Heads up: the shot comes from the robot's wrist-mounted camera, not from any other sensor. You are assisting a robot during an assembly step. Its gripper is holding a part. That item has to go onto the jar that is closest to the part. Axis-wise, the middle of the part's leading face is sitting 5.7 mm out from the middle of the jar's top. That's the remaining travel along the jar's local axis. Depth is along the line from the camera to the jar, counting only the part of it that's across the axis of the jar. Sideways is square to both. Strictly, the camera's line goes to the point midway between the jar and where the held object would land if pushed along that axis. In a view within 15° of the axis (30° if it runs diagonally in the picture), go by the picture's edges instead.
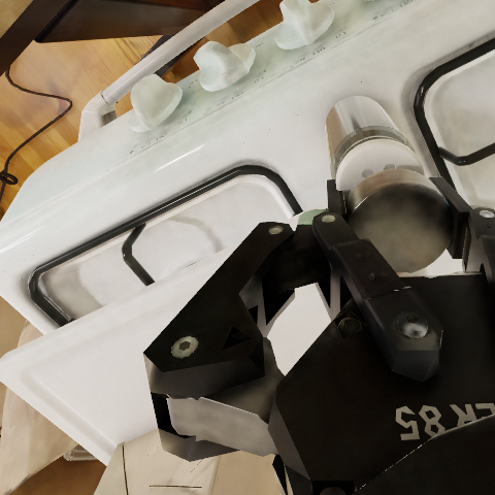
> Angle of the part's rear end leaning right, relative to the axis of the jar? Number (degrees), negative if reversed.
0

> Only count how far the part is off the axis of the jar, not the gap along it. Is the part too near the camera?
No

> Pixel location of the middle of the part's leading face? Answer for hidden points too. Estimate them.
(392, 214)

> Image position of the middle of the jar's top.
(381, 185)

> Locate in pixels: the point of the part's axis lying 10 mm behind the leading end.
(398, 226)

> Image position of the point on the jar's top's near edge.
(365, 146)

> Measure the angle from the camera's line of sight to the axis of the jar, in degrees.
28°

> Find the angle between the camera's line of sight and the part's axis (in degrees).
33°

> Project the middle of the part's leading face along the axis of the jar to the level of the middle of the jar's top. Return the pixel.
(389, 207)
